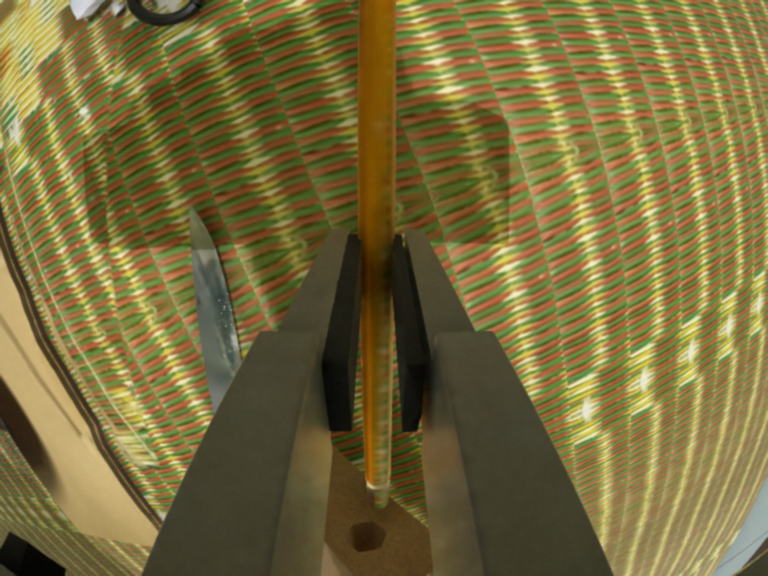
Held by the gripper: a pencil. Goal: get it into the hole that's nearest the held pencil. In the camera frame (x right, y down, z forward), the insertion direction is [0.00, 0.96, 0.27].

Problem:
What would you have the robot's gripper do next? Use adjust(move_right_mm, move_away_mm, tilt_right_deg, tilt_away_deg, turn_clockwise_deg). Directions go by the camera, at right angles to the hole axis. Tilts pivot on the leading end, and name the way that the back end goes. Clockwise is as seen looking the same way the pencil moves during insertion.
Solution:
adjust(-4.5, -9.9, 0, 4, 0)

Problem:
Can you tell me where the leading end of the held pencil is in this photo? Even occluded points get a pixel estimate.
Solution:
(378, 502)

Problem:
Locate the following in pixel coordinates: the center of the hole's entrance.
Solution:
(365, 536)

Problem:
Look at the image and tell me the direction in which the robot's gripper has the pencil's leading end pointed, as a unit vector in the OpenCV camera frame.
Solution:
[0.00, 0.94, 0.34]

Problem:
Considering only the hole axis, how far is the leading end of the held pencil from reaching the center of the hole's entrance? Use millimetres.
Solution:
6.2 mm

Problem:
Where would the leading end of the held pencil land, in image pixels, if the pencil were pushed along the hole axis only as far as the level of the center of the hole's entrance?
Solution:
(378, 513)

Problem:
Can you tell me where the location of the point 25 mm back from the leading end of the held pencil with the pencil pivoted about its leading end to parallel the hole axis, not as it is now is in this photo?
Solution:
(377, 448)
